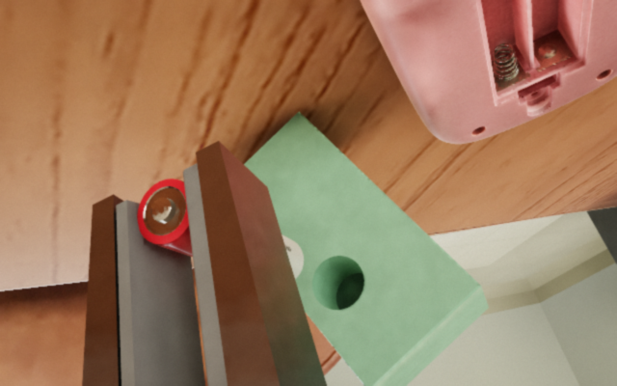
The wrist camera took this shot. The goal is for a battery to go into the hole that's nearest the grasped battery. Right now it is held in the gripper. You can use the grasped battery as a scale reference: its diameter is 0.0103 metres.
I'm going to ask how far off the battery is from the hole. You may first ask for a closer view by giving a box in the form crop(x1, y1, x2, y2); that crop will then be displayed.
crop(230, 210, 400, 380)
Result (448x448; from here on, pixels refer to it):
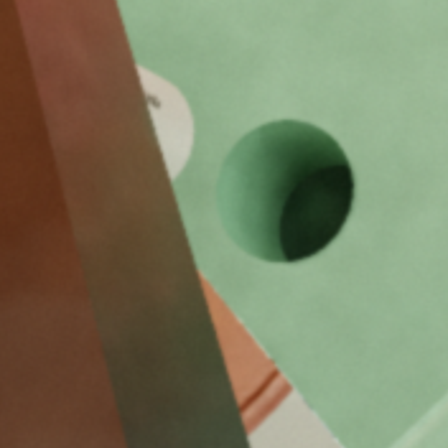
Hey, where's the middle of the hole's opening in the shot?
[283, 190]
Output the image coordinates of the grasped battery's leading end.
[138, 136]
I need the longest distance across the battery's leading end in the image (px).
126 px
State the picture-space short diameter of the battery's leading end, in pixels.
111 px
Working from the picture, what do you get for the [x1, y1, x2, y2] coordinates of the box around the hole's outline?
[215, 119, 353, 262]
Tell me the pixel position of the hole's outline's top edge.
[282, 119]
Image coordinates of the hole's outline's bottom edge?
[285, 262]
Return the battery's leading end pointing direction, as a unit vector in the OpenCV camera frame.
[0.37, 0.29, 0.89]
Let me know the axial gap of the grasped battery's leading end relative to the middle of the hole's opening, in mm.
33.8 mm
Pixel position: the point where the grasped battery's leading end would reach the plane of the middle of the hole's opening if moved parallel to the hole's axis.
[263, 211]
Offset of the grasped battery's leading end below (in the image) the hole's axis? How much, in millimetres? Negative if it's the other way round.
+2.0
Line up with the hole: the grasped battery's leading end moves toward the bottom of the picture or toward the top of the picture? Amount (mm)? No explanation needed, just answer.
up, 2.0 mm
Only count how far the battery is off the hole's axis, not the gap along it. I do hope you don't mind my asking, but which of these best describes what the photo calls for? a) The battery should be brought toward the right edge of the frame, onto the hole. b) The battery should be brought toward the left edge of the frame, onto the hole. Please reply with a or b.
a
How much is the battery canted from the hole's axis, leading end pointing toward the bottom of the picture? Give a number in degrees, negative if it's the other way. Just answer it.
-3
